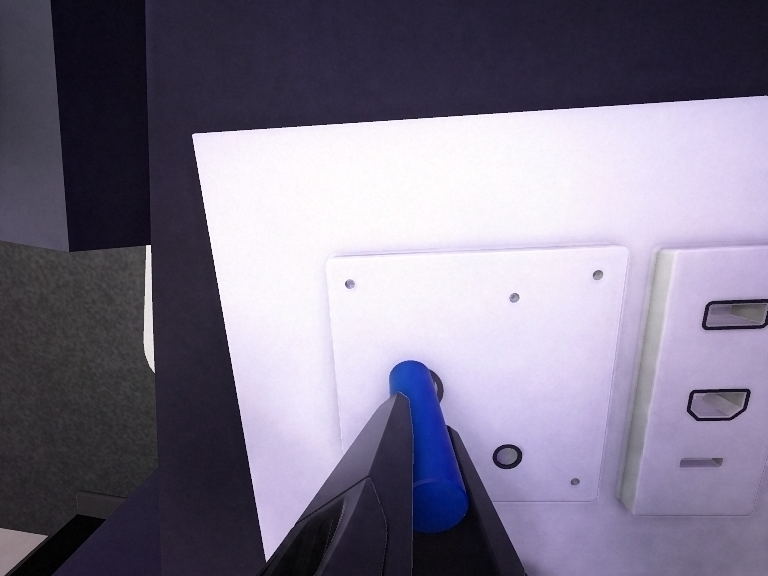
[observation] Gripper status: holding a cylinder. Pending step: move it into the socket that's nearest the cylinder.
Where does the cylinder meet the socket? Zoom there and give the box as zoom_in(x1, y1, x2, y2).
zoom_in(280, 260, 550, 530)
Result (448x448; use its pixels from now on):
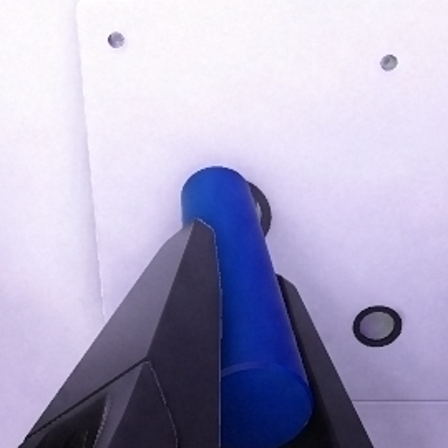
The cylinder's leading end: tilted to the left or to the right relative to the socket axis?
Left
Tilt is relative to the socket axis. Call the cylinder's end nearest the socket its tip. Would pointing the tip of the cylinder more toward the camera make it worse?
Yes
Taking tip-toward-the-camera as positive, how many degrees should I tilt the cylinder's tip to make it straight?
-5 degrees
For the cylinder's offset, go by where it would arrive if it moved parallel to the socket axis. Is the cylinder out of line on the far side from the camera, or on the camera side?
On the camera side, 9 mm.
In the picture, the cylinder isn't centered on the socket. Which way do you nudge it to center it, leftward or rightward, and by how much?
Rightward, 2 mm
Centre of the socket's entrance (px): [226, 217]
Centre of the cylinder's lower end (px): [215, 196]
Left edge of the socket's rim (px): [191, 220]
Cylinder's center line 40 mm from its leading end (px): [242, 350]
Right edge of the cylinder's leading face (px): [250, 192]
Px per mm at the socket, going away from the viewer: 3.7
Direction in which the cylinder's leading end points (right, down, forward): [-0.02, -0.29, 0.96]
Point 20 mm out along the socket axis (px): [233, 272]
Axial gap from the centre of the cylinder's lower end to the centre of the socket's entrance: 5 mm
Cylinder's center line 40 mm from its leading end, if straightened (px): [228, 334]
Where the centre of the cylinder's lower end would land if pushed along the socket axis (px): [214, 184]
